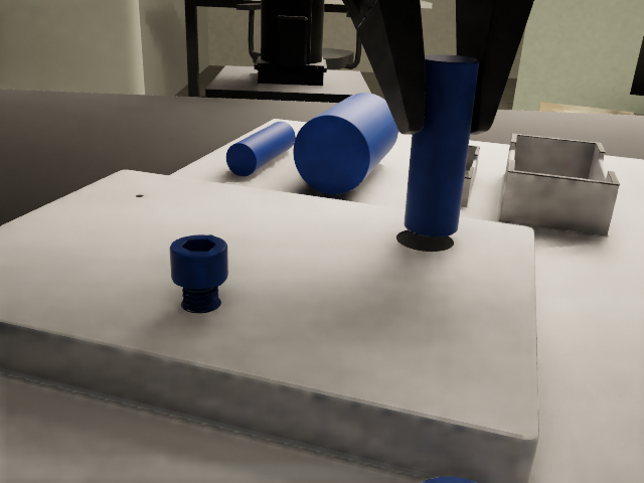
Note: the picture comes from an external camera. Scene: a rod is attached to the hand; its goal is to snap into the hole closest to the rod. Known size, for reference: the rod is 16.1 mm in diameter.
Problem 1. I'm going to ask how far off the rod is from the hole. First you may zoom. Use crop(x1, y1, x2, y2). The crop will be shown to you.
crop(270, 50, 540, 320)
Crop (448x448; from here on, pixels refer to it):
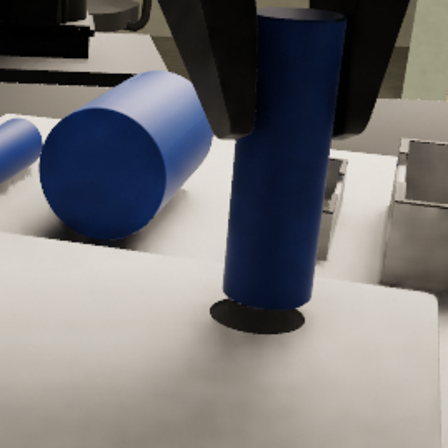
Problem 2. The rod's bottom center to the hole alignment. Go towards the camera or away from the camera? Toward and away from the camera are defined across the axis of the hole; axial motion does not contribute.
towards
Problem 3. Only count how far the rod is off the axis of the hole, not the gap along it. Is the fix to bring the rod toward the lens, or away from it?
Toward the lens, 3.4 mm.
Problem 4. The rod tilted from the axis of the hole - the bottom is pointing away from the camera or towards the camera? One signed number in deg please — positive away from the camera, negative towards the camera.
0
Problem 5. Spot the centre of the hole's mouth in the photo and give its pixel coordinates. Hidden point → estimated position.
(256, 314)
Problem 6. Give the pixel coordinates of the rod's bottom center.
(266, 294)
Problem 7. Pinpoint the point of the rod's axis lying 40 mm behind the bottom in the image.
(290, 70)
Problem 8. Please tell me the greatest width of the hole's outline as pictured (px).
95 px
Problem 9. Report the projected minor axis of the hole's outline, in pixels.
36 px
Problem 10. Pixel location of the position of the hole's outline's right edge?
(304, 319)
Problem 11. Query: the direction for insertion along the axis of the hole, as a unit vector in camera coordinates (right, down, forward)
[-0.04, 0.92, 0.40]
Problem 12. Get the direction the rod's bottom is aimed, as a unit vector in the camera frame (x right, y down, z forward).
[-0.03, 0.92, 0.40]
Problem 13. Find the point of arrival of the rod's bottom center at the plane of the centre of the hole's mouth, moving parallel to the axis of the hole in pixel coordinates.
(264, 308)
